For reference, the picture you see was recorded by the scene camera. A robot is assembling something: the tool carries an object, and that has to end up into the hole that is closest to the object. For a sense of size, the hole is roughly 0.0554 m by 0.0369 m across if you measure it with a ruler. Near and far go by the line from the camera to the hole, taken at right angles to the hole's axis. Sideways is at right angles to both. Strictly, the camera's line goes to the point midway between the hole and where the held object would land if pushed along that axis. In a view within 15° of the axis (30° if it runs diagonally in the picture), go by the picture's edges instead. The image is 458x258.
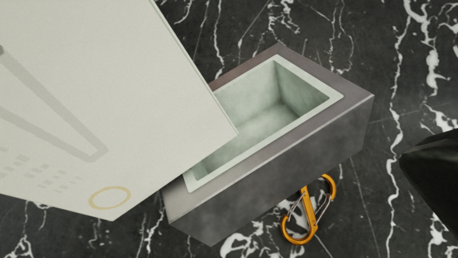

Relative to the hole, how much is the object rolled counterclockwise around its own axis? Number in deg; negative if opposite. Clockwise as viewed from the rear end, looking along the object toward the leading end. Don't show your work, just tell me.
0
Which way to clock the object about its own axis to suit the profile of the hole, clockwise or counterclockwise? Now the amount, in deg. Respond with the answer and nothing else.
0°
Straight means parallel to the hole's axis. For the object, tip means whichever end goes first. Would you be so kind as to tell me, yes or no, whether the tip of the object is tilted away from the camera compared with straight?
Yes
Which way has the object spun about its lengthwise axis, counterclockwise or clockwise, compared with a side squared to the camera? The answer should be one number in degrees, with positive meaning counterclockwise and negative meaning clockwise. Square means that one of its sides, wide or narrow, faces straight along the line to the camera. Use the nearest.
-22
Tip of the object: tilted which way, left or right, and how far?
5° to the right
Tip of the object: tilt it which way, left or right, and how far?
5° to the left
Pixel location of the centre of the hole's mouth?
[241, 110]
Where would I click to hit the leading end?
[164, 144]
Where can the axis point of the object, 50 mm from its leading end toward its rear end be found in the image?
[19, 30]
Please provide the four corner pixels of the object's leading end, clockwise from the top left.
[107, 151], [204, 84], [240, 134], [112, 222]
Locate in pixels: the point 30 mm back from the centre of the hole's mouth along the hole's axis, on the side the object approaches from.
[213, 43]
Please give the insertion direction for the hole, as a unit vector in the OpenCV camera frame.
[0.32, 0.61, 0.72]
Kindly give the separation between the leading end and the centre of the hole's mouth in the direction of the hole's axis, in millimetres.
4 mm
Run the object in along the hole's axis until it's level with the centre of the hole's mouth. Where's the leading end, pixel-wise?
[170, 149]
